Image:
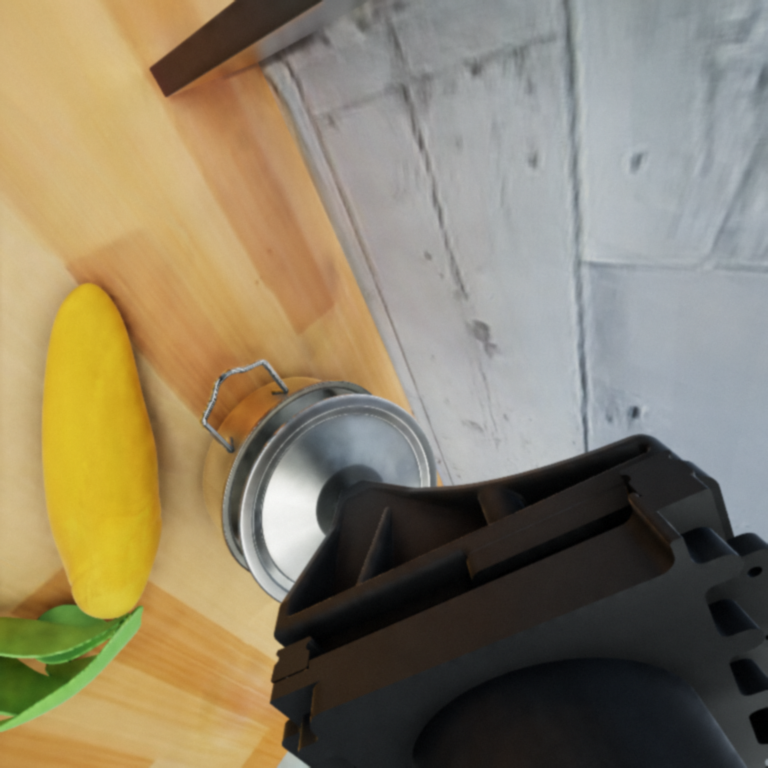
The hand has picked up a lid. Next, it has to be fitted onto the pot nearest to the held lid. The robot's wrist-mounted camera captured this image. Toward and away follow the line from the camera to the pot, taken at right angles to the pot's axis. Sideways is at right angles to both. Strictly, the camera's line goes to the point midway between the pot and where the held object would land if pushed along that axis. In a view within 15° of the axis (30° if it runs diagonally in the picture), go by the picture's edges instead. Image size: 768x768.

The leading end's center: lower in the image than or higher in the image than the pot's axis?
lower
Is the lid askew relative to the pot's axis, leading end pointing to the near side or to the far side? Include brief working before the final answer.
Leading end at (349, 501)
10 mm back along its center line: (359, 508)
If it were straight, that would be at (364, 510)
The difference has a component of 4.1 px to the near side
At about 1.37 px/mm, that's 4.1 / 1.37 = 3.0 mm
Its tail end leans asin(3.0 / 10) = 17° that way, so its leading end points to the far side
=> far side
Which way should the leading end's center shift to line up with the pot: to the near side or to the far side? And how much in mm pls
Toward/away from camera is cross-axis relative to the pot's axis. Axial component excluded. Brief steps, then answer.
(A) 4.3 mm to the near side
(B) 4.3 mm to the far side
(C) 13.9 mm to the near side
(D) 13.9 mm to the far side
Leading end at (349, 501), pot at (321, 480)
Gap along the axis ≈ 17.6 mm
Pushed straight on, it lands at (325, 486)
Its miss has a component of 6.0 px to the far side
Scale that way ≈ 1.41 px/mm
Offset = 6.0 / 1.41 = 4.3 mm
=> A
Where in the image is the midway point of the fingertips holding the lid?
(365, 499)
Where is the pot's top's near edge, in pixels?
(248, 435)
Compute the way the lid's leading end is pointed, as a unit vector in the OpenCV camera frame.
[-0.53, -0.07, 0.85]
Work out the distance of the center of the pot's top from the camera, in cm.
20.4 cm
